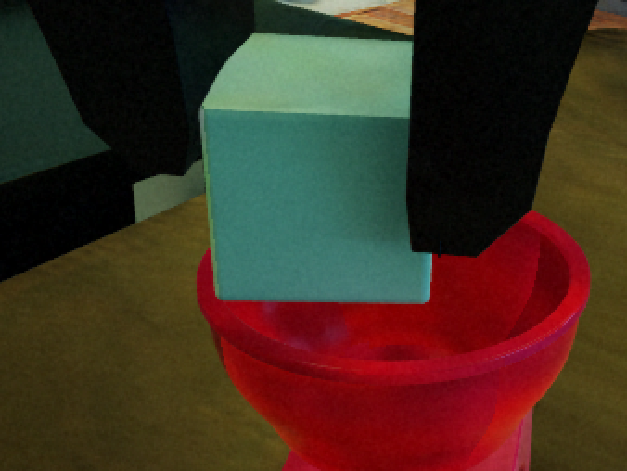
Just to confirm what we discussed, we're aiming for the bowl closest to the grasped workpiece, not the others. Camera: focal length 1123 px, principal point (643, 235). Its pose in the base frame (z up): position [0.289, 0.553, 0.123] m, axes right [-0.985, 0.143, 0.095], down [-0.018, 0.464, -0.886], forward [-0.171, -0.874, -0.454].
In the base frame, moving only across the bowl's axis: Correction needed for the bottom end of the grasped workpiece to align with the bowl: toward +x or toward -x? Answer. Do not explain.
-x
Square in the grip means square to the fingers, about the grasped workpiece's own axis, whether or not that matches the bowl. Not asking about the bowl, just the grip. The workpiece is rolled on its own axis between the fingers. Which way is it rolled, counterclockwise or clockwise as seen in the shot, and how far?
Counterclockwise, 8°
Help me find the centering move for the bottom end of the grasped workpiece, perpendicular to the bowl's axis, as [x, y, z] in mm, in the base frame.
[-7.6, -2.4, 0.0]
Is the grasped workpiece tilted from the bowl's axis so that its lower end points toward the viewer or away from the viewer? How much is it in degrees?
1° away
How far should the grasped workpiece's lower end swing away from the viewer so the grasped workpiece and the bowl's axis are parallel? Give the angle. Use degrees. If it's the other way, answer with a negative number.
-1
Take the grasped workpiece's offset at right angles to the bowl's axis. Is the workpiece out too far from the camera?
No
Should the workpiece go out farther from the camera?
Yes
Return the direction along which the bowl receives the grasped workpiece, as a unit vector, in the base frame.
[0.00, 0.00, -1.00]
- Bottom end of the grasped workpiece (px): (334, 253)
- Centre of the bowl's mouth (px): (400, 263)
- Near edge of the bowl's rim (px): (407, 359)
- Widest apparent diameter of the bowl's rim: 354 px
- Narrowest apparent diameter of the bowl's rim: 168 px
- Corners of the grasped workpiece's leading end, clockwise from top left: (250, 205), (434, 210), (429, 308), (214, 305)
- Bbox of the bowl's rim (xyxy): [217, 190, 571, 358]
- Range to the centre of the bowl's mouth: 14.2 cm
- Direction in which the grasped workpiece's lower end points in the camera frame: [-0.11, 0.88, 0.47]
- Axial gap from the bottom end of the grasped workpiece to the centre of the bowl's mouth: 2.5 mm
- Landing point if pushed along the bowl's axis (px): (335, 272)
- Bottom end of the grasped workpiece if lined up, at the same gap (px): (400, 245)
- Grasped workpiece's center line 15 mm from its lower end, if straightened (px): (330, 137)
